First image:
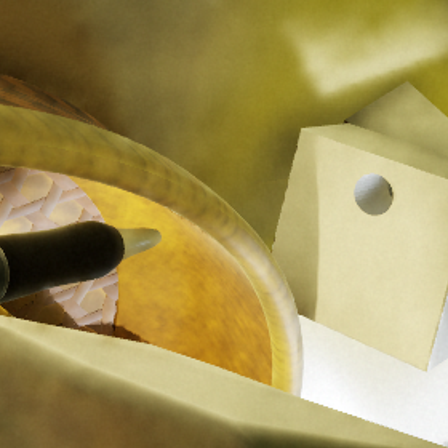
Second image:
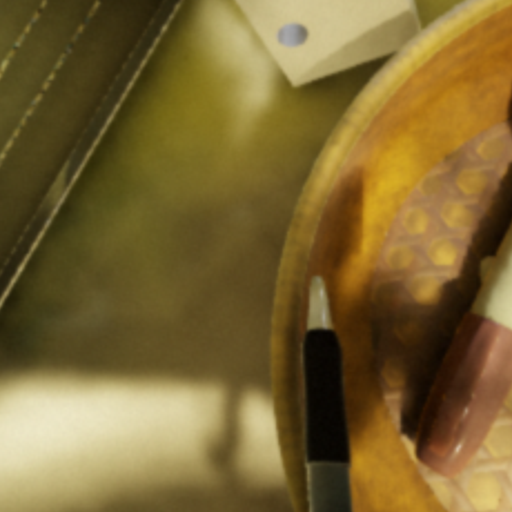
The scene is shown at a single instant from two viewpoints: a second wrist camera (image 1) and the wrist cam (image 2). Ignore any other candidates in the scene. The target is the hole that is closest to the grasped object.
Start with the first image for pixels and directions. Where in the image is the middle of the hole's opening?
(373, 194)
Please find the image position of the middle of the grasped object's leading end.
(156, 236)
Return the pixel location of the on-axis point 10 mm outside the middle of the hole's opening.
(357, 198)
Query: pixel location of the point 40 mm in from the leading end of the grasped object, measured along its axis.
(19, 264)
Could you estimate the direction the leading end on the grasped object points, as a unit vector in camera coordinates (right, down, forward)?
[0.58, 0.02, 0.81]
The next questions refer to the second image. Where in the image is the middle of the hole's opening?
(292, 35)
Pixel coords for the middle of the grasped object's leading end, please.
(317, 277)
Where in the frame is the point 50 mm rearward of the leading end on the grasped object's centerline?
(328, 473)
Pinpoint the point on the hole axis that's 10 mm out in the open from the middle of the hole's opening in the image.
(293, 55)
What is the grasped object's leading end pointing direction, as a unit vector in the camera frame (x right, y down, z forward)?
[0.04, -0.85, 0.53]
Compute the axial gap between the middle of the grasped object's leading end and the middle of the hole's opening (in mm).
93.0 mm
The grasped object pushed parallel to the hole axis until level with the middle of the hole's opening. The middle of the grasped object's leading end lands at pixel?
(302, 45)
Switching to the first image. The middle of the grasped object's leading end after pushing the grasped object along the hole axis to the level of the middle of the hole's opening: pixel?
(351, 191)
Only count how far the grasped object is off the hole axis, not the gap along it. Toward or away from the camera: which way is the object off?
Away from the camera
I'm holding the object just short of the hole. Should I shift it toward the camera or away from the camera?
I should shift it toward the camera.
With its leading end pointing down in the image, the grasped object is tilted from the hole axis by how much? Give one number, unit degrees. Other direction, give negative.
1
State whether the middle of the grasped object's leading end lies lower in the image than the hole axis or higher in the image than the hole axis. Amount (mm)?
Higher, 2.1 mm
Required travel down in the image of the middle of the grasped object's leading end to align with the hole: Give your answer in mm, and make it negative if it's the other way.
2.1
